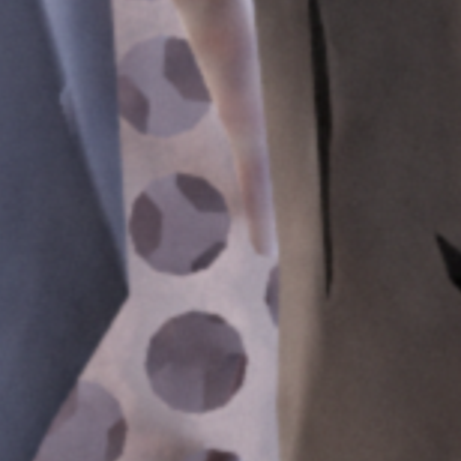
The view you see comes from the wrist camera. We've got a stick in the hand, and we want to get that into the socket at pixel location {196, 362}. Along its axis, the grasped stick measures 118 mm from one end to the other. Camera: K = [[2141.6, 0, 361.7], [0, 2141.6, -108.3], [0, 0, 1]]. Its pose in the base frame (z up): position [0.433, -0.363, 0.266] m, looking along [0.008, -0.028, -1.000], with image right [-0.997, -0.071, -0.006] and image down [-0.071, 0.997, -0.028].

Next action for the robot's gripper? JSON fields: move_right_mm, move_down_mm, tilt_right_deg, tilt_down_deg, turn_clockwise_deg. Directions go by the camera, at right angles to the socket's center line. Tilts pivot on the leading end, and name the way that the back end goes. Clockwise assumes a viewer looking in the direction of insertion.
{"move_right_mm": -6.0, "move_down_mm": 10.3, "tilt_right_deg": 0, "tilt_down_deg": 16, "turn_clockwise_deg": 0}
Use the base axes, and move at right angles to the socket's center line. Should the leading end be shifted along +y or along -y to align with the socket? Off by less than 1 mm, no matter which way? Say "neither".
+y
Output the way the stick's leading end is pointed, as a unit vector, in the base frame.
[-0.02, 0.27, -0.96]
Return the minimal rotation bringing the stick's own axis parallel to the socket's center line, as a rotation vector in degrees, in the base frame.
[-16, -1, 0]
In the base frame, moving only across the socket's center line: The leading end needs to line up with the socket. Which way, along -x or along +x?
+x
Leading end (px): [269, 238]
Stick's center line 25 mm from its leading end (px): [250, 184]
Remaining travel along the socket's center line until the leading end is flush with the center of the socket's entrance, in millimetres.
Unclear from nearly end-on: roughly 0 to 8 mm. A look from the side would help.
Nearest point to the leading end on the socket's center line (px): [191, 374]
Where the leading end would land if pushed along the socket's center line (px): [272, 230]
